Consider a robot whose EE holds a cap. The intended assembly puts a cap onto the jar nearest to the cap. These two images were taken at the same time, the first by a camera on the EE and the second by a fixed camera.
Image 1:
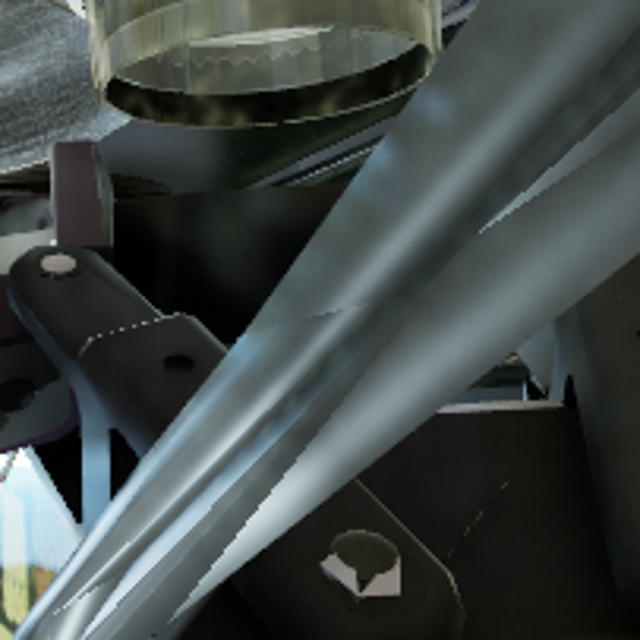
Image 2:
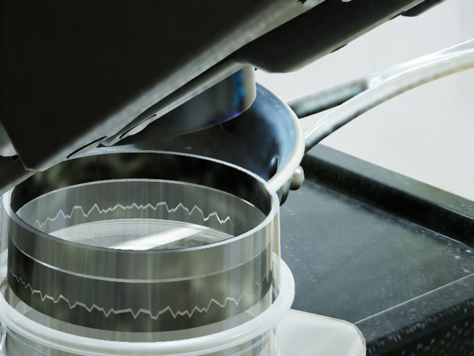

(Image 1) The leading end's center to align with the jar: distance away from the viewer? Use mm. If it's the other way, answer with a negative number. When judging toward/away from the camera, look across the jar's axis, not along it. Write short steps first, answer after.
Image 1: leading end at (276, 199), jar at (264, 83)
Image 2: leading end at (99, 107), jar at (142, 196)
Let g be the gap along the axis, d the offset away from image 1's camera, and s the offset to the right in image 1
s ≈ 0.2 mm
In image 1 it looks 17.0 mm out along the axis: 0.96 g + 0.28 d = 17.0
In image 2 it looks -7.7 mm across the axis (right is positive): -0.92 d - 0.38 s = -7.7
Solving: g = 15.3 mm, d = 8.3 mm
So: -8.3
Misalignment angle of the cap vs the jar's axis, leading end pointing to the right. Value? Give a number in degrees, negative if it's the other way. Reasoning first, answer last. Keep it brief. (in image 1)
Leading end at (276, 199)
10 mm back along its center line: (280, 267)
If it were straight, that would be at (282, 266)
The difference has a component of 2.2 px to the left
At about 6.97 px/mm, that's 2.2 / 6.97 = 0.3 mm
Its rear end leans asin(0.3 / 10) = 2° that way, so its leading end points to the right
So: 2
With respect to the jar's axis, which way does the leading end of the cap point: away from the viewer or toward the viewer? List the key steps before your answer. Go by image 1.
If it were straight, the cap would be seen about 80° from end-on
It's seen about 87° from end-on
Its rear end leans 87 - 80 = 7° away from the viewer, so its leading end points toward the viewer
So: toward
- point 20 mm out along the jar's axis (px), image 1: (276, 221)
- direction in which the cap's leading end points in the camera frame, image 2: [0.06, 0.95, 0.29]
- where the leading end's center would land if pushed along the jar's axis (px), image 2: (99, 189)
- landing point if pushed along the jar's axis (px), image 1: (267, 99)
